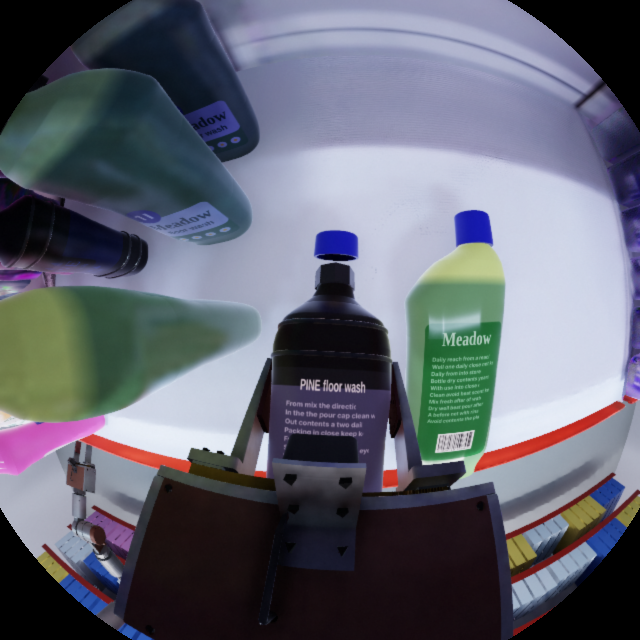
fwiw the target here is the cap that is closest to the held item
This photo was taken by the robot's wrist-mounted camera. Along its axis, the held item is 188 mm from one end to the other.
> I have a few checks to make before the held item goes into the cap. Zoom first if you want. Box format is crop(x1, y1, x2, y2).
crop(250, 210, 460, 420)
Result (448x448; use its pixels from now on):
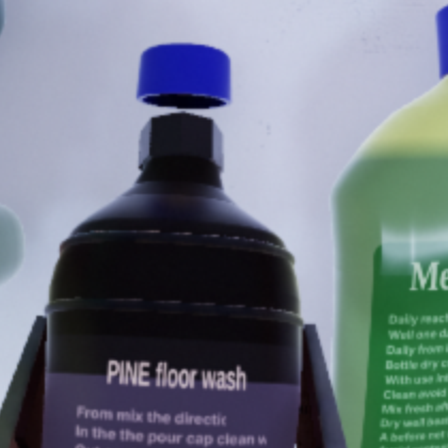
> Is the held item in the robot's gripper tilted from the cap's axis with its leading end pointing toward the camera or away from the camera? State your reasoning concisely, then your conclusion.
If it were straight, the held item would be seen about 84° from end-on
It's seen about 61° from end-on
Its tail end leans 84 - 61 = 23° toward the camera, so its leading end points away from the camera
=> Away
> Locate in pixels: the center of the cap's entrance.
[183, 101]
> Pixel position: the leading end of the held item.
[181, 132]
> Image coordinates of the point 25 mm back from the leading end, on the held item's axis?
[178, 202]
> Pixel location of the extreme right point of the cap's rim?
[225, 103]
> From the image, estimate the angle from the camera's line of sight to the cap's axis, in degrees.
80
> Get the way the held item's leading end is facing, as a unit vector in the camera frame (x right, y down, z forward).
[0.06, -0.95, 0.32]
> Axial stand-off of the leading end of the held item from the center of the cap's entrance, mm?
11.3 mm
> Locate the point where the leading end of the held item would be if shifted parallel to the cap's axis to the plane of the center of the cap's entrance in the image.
[182, 99]
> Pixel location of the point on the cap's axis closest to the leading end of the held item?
[182, 134]
